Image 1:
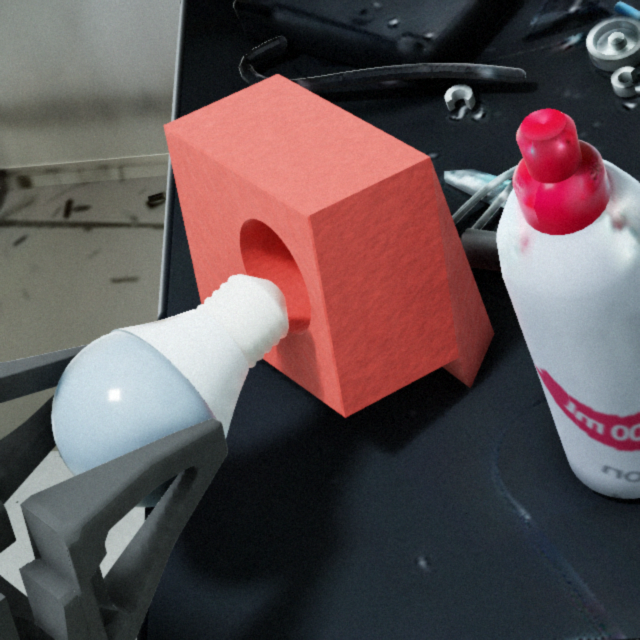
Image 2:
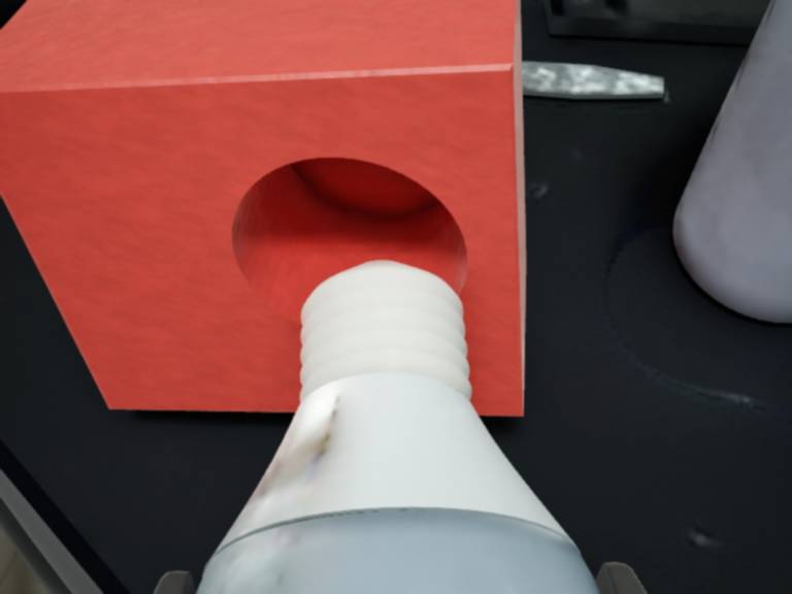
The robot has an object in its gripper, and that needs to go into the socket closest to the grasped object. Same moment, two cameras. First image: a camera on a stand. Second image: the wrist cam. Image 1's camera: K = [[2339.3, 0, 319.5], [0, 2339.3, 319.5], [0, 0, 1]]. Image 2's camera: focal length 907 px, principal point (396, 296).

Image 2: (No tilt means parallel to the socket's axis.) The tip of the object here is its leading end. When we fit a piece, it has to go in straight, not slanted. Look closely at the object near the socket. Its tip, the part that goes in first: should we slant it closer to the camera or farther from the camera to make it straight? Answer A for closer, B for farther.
B

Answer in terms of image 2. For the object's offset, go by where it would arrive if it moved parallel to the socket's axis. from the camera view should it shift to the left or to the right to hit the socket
to the left

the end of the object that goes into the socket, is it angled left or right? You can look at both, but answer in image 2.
left

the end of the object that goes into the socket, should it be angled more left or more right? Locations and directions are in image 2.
right

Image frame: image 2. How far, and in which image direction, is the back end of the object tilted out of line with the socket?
11° to the right
